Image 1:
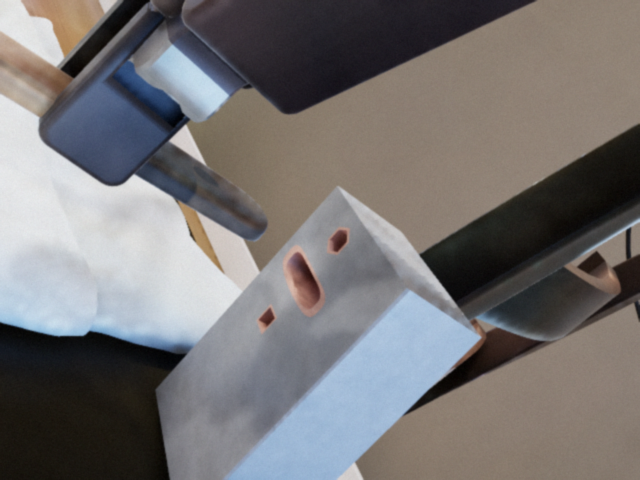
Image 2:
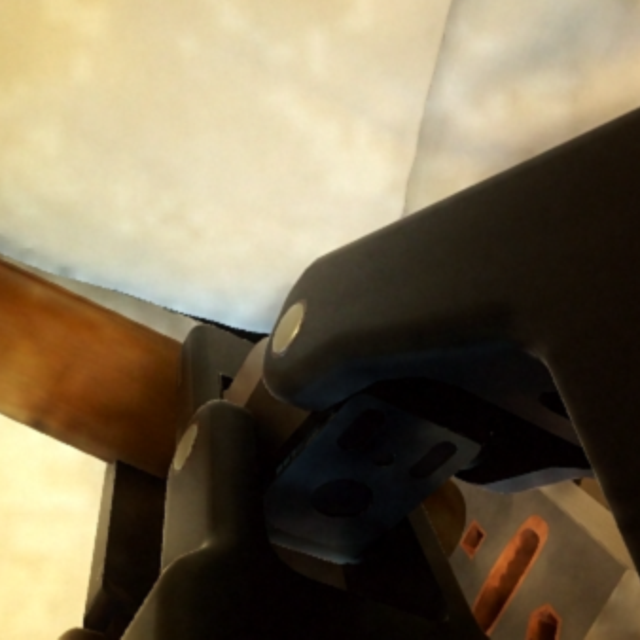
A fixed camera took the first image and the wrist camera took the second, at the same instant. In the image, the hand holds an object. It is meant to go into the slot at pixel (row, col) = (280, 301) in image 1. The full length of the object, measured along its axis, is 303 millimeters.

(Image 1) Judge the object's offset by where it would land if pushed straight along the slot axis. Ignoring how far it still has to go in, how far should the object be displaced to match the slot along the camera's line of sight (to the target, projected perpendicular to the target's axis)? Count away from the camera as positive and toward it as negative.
-2.4 mm

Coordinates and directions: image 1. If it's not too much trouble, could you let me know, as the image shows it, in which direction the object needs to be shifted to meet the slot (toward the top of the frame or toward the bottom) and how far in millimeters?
Toward the bottom of the frame, 7.0 mm

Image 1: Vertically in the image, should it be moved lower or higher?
Lower

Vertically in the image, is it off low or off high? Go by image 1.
High
